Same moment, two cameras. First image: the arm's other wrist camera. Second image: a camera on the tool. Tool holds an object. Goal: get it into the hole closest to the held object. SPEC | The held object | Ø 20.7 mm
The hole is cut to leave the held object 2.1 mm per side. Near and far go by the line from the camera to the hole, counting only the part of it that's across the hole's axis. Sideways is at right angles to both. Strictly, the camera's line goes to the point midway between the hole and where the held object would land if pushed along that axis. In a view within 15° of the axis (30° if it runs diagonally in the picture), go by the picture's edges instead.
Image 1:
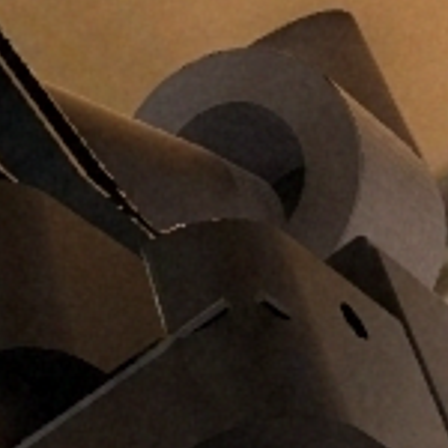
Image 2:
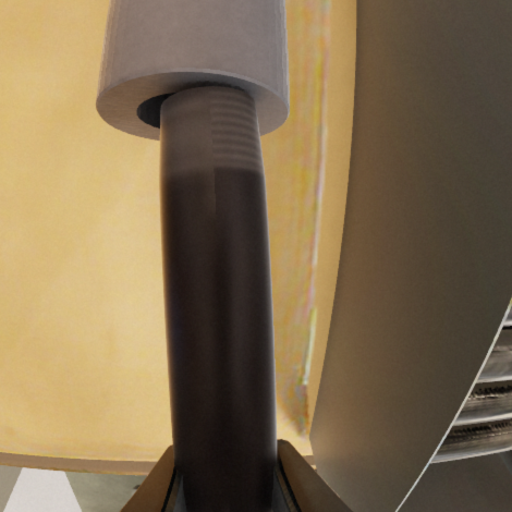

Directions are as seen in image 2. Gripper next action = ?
Swing the object's rear end 4 degrees left, pivoting on its leading end. Move the object 3 mm left and 8 mm farther from the camera. Then guide it straight in.
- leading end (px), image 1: (228, 233)
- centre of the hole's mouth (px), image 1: (229, 179)
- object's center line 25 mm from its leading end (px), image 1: (144, 205)
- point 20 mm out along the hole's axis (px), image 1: (171, 144)
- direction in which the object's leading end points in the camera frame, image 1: [0.48, 0.15, 0.86]
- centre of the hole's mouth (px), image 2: (192, 115)
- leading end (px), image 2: (208, 107)
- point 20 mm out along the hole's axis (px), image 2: (189, 201)
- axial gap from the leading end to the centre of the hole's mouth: 2 mm
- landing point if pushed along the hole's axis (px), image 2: (208, 100)
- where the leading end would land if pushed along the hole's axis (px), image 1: (232, 235)
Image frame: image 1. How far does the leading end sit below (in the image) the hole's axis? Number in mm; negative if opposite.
7
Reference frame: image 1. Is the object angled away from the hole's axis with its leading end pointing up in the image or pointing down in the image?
up
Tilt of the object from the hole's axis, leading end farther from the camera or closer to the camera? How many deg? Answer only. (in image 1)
closer, 1 degree
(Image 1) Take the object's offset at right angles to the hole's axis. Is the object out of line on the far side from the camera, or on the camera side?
On the camera side, 5 mm.
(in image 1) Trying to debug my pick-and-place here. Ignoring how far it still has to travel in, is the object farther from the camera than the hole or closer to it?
Closer
